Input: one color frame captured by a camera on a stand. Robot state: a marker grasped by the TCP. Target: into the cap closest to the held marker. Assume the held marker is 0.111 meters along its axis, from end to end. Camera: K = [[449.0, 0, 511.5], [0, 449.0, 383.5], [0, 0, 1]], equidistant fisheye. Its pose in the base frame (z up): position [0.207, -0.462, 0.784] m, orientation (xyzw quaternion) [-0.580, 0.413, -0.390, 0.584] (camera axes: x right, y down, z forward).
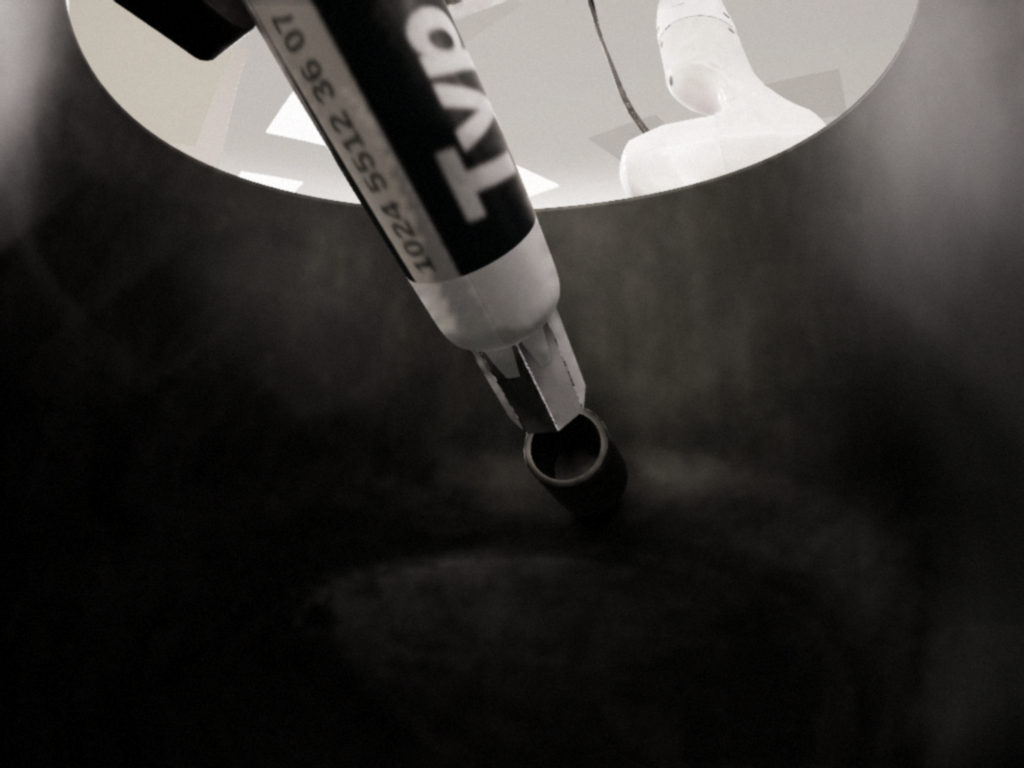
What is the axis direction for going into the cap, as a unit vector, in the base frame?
[0.89, 0.00, -0.45]
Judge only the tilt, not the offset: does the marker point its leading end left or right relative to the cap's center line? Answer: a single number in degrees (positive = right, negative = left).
2
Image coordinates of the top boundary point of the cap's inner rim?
(563,411)
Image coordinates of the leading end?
(547,401)
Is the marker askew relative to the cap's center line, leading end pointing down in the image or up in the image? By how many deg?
16 deg down
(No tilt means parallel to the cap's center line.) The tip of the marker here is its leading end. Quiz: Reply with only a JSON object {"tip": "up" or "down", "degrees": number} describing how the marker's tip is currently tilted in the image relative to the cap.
{"tip": "down", "degrees": 16}
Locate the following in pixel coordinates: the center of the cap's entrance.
(565,445)
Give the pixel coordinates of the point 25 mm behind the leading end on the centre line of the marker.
(485,274)
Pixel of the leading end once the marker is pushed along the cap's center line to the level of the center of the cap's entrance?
(565,429)
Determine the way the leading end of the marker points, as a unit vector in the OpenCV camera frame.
[0.36, 0.65, 0.67]
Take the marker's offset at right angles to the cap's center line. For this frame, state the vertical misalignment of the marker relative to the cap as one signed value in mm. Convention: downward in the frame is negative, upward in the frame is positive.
+3.1 mm
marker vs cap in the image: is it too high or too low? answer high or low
high
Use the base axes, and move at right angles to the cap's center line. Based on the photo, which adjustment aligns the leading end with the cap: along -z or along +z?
-z
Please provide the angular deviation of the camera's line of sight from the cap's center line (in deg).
22
